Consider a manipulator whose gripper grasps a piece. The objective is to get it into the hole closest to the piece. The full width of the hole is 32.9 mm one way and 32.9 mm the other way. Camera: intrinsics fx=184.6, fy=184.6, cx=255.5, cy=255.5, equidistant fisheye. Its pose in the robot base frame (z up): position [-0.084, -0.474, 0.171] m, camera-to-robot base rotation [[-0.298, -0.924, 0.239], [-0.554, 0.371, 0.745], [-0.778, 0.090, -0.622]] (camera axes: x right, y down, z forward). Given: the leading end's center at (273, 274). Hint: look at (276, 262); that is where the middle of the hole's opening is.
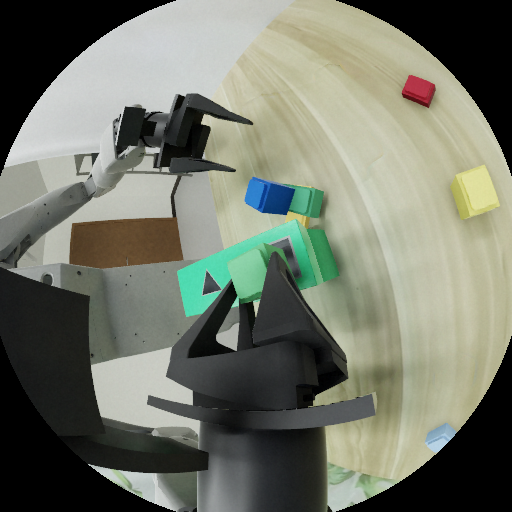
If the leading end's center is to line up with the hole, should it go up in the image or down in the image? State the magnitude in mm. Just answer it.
Up, 9.9 mm
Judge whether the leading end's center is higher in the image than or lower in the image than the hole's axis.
Lower
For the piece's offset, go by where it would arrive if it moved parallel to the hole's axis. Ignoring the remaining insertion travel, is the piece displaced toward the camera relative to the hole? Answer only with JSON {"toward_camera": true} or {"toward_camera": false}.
{"toward_camera": false}
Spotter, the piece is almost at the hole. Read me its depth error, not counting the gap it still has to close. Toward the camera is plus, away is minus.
-1.5 mm
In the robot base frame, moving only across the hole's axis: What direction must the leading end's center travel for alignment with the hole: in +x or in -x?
+x
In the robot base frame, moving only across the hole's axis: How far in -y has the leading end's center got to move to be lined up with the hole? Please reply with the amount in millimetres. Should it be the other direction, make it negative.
+4.8
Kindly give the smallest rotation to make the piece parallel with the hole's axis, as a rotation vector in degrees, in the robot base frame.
[-1, 0, 0]
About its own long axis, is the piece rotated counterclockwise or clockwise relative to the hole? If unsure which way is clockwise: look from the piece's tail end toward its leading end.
Counterclockwise
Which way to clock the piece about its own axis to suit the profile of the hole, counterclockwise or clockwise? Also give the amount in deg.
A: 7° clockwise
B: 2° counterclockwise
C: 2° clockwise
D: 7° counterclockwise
A
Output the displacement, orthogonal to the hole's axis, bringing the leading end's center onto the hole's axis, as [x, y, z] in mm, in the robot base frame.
[8.5, -4.8, -2.3]
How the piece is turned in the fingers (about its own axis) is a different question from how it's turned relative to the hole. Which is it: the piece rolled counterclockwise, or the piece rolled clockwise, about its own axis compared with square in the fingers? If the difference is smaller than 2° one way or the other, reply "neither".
neither
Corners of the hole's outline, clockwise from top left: (255, 250), (288, 237), (299, 275), (264, 286)
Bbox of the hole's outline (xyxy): [255, 237, 299, 286]
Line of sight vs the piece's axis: 22°
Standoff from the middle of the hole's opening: 1.5 mm
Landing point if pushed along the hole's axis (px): (274, 274)
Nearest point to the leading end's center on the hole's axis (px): (275, 262)
